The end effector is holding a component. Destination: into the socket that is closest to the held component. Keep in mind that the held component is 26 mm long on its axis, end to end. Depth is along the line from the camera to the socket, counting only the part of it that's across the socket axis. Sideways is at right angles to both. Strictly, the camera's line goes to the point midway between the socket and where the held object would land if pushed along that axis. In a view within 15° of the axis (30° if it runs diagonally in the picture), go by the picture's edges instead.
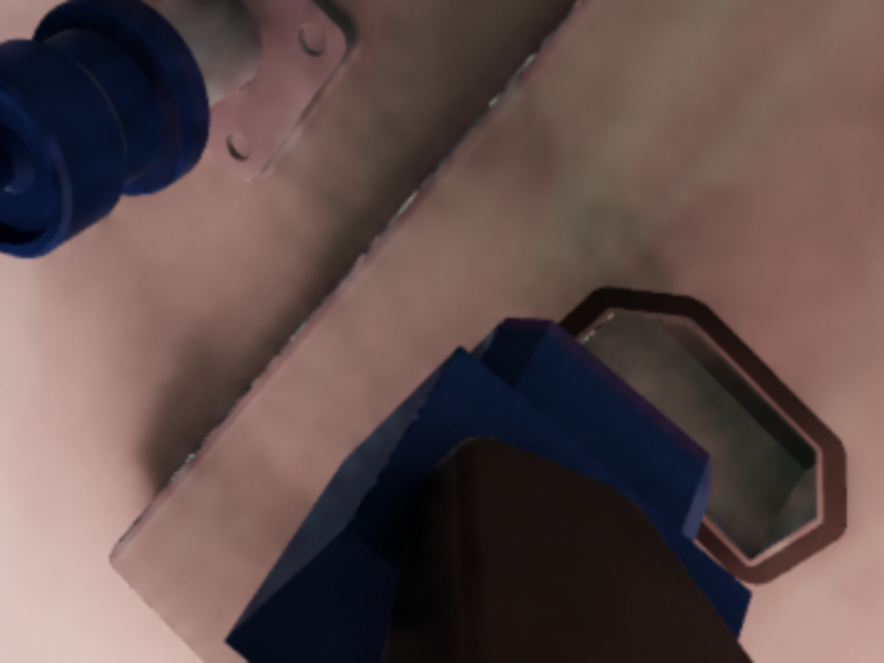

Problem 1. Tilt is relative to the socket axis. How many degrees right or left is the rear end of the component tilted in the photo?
9° right.
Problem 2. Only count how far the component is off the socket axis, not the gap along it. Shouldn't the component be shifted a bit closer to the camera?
No
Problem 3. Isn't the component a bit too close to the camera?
Yes
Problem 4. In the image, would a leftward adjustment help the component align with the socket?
No
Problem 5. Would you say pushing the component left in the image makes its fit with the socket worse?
Yes
